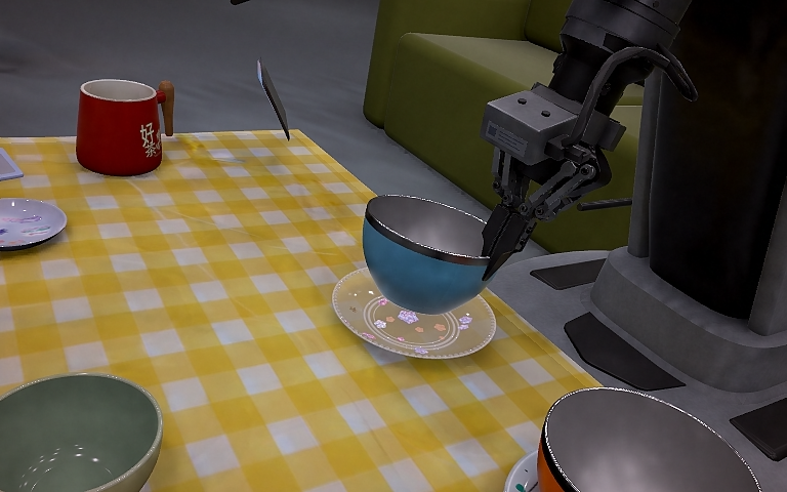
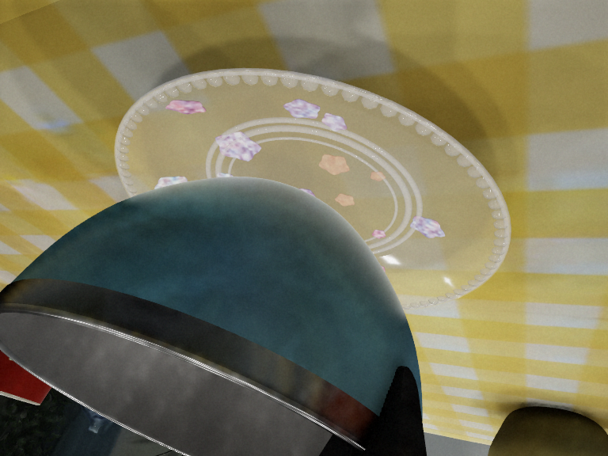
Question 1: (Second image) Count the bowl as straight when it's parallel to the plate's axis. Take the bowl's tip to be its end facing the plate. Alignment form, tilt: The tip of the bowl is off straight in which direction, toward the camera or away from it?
The tip is off straight by 6° away from the camera.

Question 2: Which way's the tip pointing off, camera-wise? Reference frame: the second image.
Away from the camera.

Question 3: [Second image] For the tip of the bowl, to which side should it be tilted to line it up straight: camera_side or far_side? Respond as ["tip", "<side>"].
["tip", "camera_side"]

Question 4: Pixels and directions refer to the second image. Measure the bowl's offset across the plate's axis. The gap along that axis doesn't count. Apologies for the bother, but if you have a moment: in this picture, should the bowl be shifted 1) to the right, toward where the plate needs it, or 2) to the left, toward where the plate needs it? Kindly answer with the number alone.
1

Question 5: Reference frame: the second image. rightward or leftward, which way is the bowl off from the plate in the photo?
leftward

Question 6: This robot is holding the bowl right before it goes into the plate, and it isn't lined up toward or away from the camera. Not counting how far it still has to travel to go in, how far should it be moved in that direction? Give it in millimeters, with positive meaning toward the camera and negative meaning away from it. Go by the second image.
+1.3 mm

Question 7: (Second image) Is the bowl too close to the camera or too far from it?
Too far

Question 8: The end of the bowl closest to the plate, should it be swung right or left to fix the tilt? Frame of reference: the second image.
It should be swung left.

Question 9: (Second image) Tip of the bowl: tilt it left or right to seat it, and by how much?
Left by 6°
